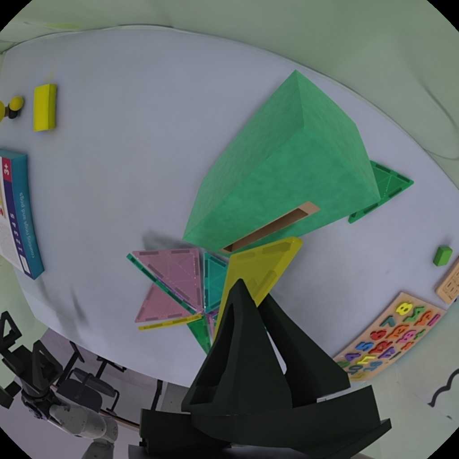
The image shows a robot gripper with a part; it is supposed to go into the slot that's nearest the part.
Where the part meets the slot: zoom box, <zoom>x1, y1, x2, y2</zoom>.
<zoom>190, 160, 350, 320</zoom>
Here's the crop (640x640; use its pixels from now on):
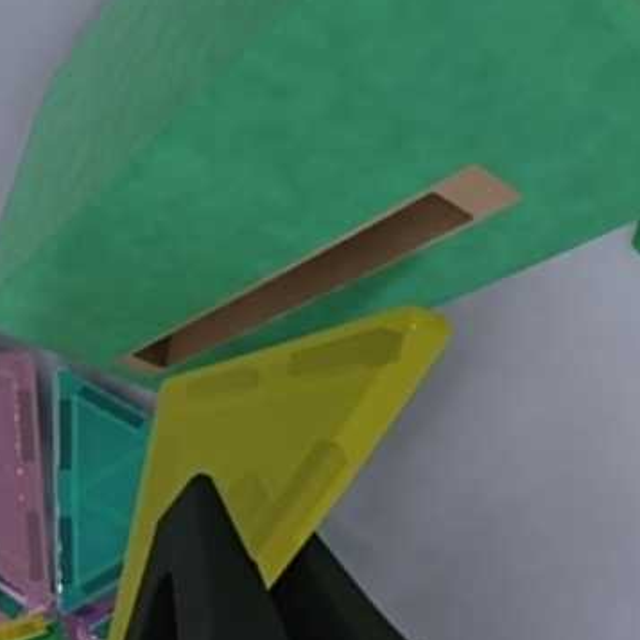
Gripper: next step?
Swing the part's rear end 9° towards the camera, pivoting on its leading end. Twist it 5° clockwise, as seen from its rear end. Move the part 2 mm left and 2 mm towards the camera. Then push it straight in.
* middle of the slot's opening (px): [267, 301]
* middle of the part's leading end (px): [272, 355]
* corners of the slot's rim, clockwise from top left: [129, 355], [433, 190], [476, 217], [164, 368]
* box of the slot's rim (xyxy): [129, 190, 476, 368]
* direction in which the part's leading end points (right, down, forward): [0.20, -0.93, 0.31]
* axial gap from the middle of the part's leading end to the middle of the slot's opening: 7 mm
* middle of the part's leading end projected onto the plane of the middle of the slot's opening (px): [278, 310]
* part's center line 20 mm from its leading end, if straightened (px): [250, 491]
